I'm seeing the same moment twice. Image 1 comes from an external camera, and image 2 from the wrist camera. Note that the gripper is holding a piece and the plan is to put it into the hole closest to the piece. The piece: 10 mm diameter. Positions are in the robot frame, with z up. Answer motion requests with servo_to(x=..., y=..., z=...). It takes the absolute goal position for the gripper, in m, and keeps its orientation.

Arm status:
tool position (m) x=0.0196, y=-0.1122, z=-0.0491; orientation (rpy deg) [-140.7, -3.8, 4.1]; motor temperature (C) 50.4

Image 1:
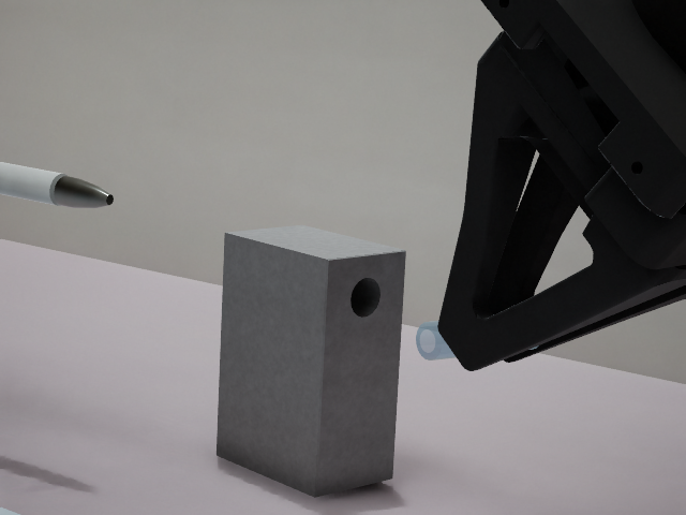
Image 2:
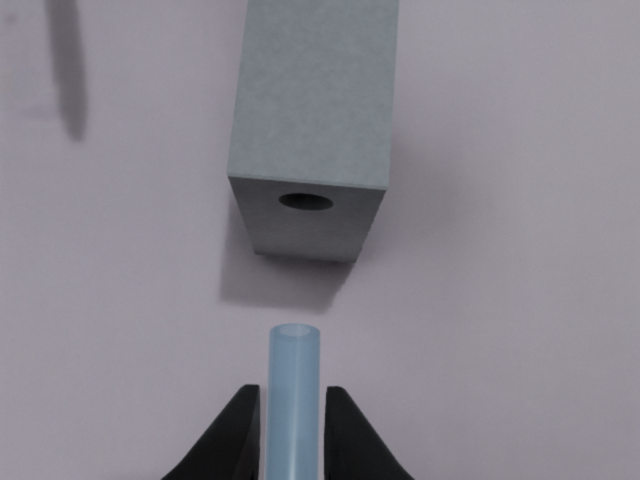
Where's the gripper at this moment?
x=0.0196, y=-0.1122, z=-0.0491

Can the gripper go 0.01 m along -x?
servo_to(x=0.0096, y=-0.1122, z=-0.0491)
